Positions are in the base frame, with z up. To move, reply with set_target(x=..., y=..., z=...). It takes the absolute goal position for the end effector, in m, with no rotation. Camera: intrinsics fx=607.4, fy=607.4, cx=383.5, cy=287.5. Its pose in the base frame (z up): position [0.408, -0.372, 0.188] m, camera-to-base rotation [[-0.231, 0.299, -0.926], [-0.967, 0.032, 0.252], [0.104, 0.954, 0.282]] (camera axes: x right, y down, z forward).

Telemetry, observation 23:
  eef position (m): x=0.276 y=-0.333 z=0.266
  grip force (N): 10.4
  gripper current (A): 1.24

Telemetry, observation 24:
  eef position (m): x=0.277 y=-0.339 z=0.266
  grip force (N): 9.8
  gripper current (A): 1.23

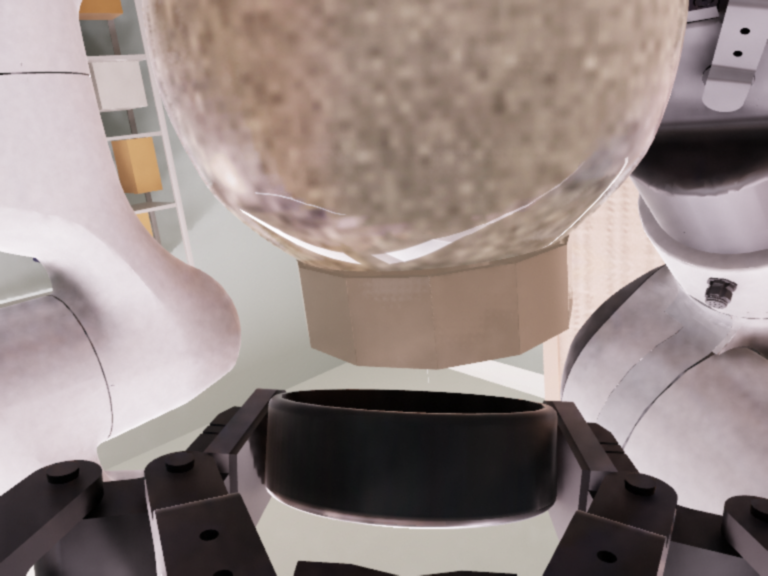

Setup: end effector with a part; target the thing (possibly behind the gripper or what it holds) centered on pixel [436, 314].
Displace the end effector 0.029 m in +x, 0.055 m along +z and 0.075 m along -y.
set_target(x=0.306, y=-0.414, z=0.321)

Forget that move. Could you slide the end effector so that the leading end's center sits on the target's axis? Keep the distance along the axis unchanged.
set_target(x=0.276, y=-0.347, z=0.266)

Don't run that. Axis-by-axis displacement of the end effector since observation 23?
x=0.001 y=-0.006 z=0.000
